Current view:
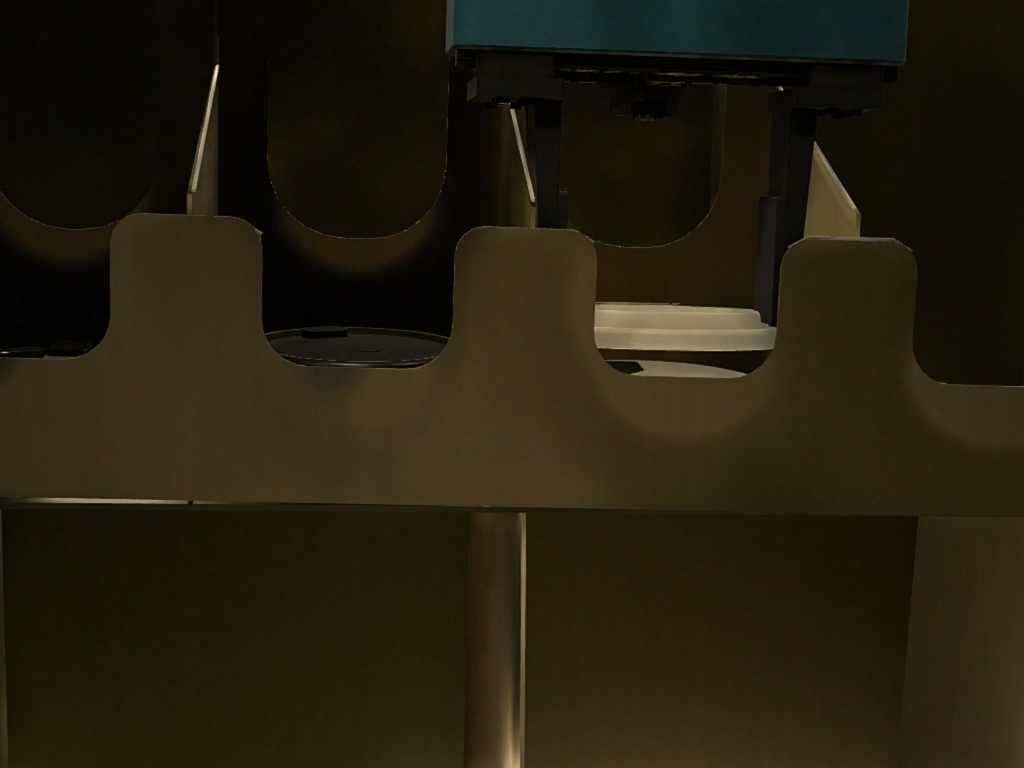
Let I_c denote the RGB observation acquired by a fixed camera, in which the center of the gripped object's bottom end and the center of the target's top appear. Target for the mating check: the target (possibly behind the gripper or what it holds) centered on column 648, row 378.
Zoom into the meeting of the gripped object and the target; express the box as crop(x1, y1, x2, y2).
crop(440, 100, 860, 520)
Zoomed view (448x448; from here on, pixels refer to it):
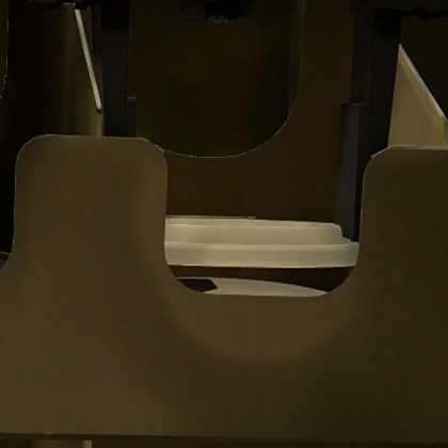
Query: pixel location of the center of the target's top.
(221, 297)
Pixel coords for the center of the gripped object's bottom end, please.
(220, 259)
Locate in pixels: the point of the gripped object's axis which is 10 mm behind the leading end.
(221, 227)
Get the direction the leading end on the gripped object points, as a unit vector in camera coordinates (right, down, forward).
[-0.02, 1.00, 0.07]
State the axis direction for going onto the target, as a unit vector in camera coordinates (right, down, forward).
[-0.04, 0.98, 0.18]
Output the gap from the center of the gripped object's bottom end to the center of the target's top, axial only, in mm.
12 mm
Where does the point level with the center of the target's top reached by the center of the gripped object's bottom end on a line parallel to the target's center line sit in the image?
(219, 295)
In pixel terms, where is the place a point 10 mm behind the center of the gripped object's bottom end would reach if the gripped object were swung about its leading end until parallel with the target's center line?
(222, 228)
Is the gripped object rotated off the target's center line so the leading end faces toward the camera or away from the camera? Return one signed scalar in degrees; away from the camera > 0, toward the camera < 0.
-6.4
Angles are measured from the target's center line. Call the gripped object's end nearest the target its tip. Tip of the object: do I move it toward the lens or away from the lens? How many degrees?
Away from the lens, 6.4°
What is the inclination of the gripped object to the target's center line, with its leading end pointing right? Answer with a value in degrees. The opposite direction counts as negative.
1.4
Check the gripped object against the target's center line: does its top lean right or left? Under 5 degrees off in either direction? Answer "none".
none
